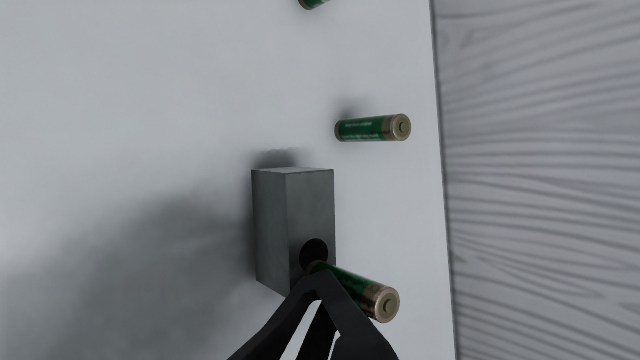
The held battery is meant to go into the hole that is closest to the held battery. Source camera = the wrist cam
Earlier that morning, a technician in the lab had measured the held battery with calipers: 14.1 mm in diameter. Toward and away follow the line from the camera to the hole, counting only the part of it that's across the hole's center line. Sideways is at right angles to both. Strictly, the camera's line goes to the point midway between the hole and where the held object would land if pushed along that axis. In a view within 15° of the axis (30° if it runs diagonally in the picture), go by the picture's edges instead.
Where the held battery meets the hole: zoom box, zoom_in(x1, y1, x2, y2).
zoom_in(300, 210, 410, 320)
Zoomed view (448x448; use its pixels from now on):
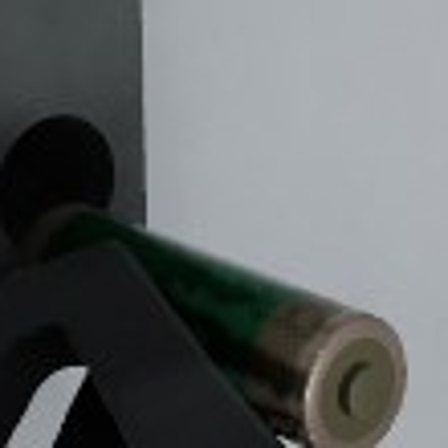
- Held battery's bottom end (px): (61, 259)
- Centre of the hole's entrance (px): (56, 186)
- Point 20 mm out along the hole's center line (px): (160, 225)
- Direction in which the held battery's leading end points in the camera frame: [-0.58, -0.06, 0.81]
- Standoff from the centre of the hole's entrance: 0.9 mm
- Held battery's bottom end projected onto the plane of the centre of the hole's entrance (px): (57, 257)
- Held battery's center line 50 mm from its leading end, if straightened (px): (364, 394)
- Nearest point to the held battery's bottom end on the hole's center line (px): (60, 187)
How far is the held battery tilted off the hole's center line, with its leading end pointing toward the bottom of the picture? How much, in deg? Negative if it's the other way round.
0
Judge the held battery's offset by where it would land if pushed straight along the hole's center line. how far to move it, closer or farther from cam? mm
closer, 4.1 mm
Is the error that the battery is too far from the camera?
Yes
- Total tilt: 0°
